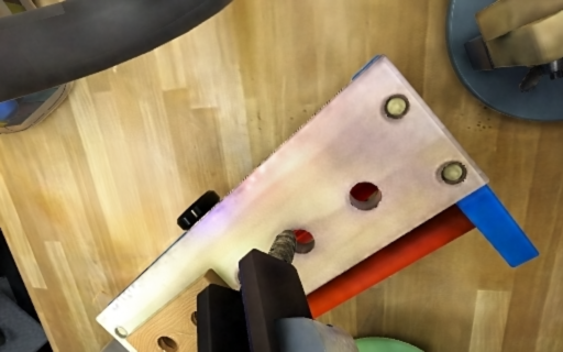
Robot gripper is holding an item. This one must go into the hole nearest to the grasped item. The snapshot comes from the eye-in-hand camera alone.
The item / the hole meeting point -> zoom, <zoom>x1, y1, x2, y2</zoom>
<zoom>250, 180, 360, 290</zoom>
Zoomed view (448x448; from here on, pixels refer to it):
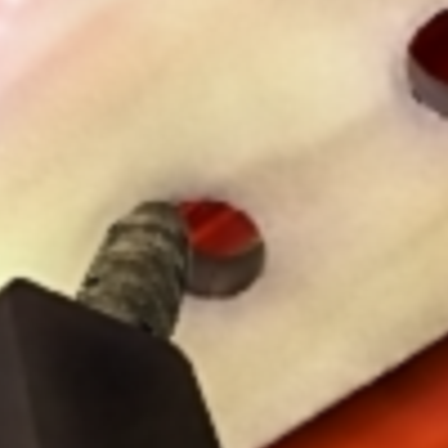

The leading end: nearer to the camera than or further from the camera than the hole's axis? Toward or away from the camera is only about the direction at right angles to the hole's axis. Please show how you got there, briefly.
Leading end at (158, 228), hole at (209, 251)
Gap along the axis ≈ 0.9 mm
Pushed straight in, it lands at (159, 225)
Its miss has a component of 7.8 px nearer to the camera
Scale that way ≈ 6.76 px/mm
Offset = 7.8 / 6.76 = 1.2 mm
Answer: nearer

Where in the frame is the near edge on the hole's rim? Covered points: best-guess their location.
(225, 205)

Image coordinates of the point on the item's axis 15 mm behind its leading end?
(135, 285)

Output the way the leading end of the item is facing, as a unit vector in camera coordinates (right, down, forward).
[0.20, -0.23, 0.95]

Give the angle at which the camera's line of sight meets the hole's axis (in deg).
33

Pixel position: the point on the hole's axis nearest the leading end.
(208, 255)

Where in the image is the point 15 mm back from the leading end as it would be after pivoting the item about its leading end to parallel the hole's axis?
(133, 295)
